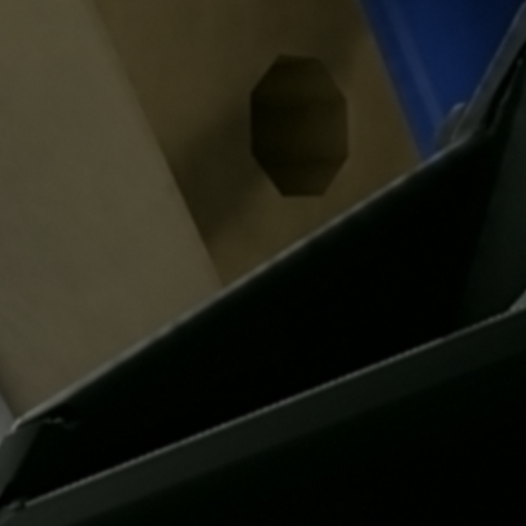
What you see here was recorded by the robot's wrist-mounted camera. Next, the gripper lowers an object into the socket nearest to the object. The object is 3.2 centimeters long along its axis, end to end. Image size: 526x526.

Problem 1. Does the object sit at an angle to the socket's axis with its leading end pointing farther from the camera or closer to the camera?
Farther
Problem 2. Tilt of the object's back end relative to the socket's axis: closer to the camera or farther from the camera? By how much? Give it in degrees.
Closer, 2°
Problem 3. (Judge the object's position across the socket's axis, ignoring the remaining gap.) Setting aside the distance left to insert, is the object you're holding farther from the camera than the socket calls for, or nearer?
Farther
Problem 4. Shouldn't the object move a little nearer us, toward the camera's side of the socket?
Yes
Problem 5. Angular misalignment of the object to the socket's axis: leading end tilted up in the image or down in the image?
Down
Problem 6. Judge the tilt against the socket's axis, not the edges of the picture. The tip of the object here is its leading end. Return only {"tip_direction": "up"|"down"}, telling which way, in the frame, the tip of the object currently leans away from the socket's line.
{"tip_direction": "down"}
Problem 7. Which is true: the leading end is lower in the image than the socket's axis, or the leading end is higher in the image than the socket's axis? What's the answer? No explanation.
Lower
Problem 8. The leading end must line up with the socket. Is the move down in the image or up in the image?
Up
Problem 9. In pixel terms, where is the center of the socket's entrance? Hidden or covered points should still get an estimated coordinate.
x=301, y=126
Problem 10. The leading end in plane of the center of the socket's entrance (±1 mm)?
No
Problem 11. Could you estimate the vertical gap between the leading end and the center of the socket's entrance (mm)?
11.9 mm
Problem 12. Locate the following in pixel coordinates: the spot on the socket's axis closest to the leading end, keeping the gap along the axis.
x=402, y=115
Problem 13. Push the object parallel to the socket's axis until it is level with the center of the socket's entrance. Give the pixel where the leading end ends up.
x=340, y=153
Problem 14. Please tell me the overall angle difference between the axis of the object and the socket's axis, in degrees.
10°
